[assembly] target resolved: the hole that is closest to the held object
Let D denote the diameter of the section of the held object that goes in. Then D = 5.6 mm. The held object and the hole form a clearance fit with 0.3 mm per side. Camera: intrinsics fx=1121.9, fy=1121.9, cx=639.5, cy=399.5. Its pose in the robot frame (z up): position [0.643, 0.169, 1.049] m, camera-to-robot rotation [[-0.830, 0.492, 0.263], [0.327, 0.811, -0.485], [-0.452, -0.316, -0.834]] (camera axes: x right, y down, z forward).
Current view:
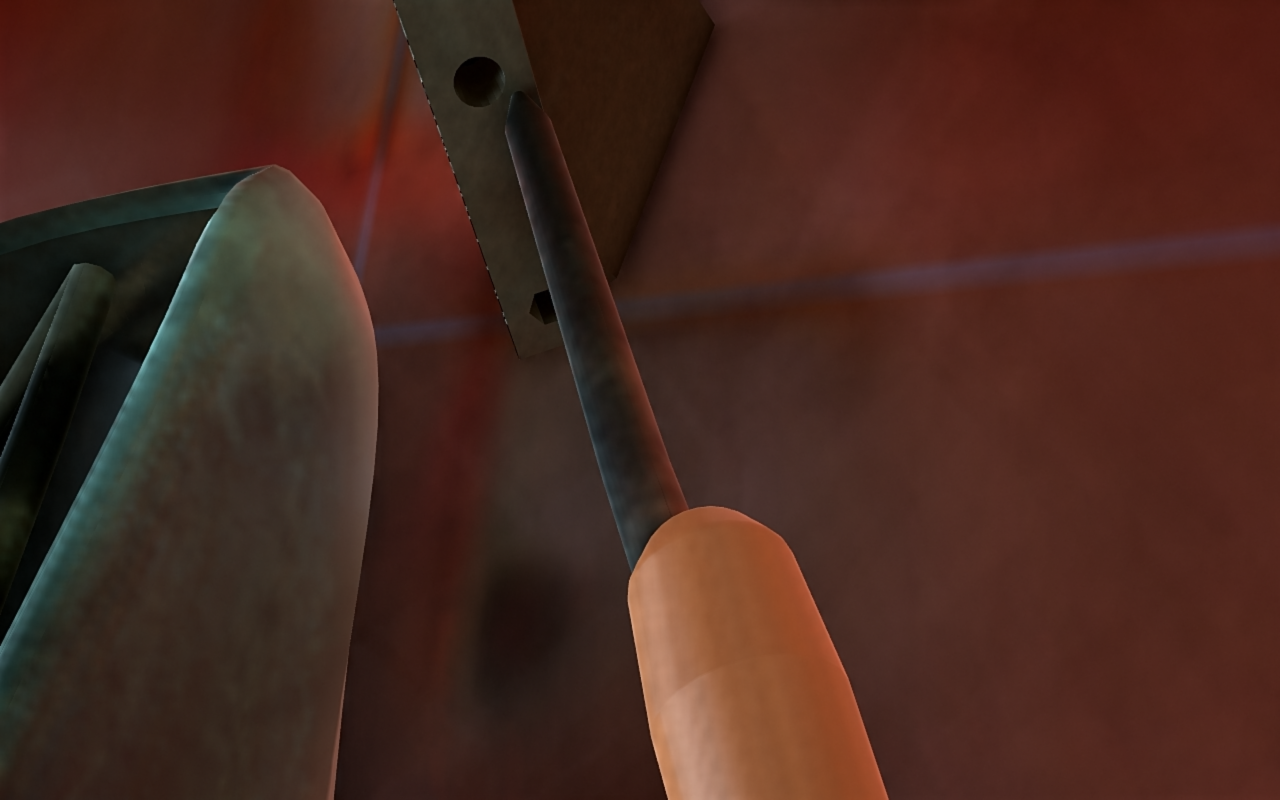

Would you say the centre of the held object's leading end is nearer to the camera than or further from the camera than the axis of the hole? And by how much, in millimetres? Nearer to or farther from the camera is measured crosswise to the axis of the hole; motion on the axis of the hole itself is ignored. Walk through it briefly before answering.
Leading end at [519, 98], hole at [479, 82]
Gap along the axis ≈ 1.0 mm
Pushed straight in, it lands at [517, 95]
Its miss has a component of 28.1 px further from the camera
Scale that way ≈ 7.92 px/mm
Offset = 28.1 / 7.92 = 3.5 mm
Answer: Further, 3.5 mm
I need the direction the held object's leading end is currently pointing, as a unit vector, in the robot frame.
[0.04, -0.95, -0.30]
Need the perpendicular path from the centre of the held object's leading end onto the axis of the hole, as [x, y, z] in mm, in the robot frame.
[2.6, -1.2, 4.2]
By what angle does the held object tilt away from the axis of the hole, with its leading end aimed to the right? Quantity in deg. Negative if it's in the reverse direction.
5
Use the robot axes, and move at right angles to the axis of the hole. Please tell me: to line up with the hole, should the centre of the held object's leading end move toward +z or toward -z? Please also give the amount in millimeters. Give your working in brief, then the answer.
Move to the right ≈ -3.6 mm, along [-0.96, -0.04, -0.27]
Move further from the camera ≈ -3.5 mm, along [0.24, 0.37, -0.90]
z: -3.6 × -0.27 + -3.5 × -0.9 = 4.1 mm
Answer: +z, 4.1 mm
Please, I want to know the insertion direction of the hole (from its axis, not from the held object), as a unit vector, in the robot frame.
[0.14, -0.93, -0.34]
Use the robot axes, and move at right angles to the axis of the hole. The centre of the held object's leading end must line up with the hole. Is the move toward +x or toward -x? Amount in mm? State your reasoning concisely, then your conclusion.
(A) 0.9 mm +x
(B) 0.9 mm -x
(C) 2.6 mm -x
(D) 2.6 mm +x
Move to the right ≈ -3.6 mm, along [-0.96, -0.04, -0.27]
Move further from the camera ≈ -3.5 mm, along [0.24, 0.37, -0.90]
x: -3.6 × -0.96 + -3.5 × 0.24 = 2.6 mm
Answer: D
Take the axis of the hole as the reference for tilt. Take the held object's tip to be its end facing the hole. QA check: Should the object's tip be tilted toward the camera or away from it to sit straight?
The tip should be tilted 4° away from the camera.
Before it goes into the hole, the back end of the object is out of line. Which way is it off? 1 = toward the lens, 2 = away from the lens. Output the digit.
2
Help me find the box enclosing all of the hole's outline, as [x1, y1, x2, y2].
[453, 56, 505, 107]
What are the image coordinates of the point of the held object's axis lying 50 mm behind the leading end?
[592, 353]
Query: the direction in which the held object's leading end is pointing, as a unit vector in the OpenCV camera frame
[-0.21, -0.66, 0.73]
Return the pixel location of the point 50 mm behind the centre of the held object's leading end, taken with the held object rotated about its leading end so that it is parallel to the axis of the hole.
[622, 306]
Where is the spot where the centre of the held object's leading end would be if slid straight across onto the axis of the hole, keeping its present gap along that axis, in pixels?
[480, 85]
